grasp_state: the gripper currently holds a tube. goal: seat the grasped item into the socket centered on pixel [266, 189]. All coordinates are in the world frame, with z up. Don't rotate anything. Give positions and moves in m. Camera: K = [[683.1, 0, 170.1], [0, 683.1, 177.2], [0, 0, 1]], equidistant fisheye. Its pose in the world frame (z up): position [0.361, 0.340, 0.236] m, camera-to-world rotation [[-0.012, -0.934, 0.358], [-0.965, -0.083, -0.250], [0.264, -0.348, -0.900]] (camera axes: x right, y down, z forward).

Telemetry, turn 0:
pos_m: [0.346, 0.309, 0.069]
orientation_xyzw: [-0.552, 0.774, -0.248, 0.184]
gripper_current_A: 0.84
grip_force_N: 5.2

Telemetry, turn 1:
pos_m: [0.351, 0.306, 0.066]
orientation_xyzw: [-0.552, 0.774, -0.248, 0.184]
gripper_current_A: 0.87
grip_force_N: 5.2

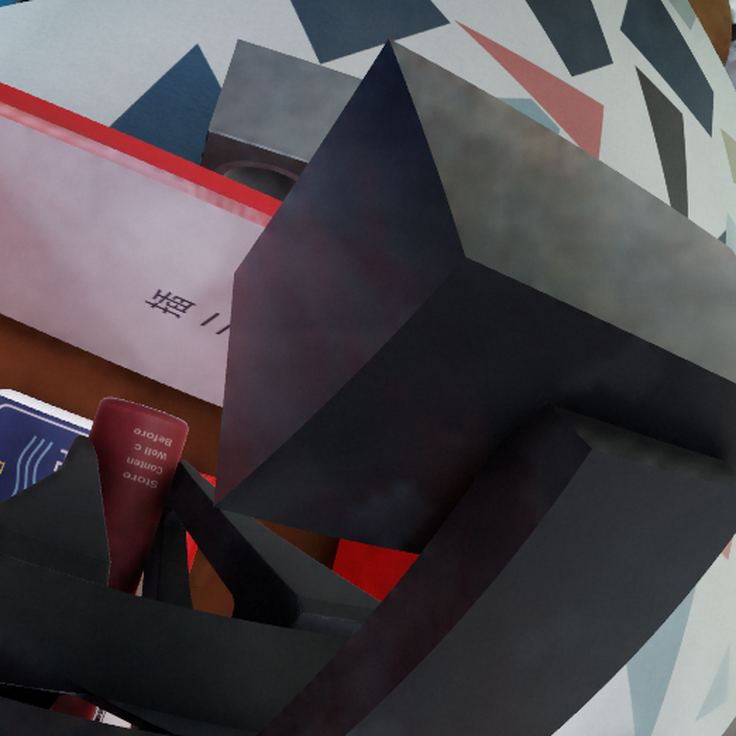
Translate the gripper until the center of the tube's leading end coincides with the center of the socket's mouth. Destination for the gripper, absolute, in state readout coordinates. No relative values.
[0.417, 0.265, 0.050]
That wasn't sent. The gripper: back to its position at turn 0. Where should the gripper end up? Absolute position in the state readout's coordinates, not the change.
[0.346, 0.309, 0.069]
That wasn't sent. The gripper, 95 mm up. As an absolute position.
[0.351, 0.306, 0.161]
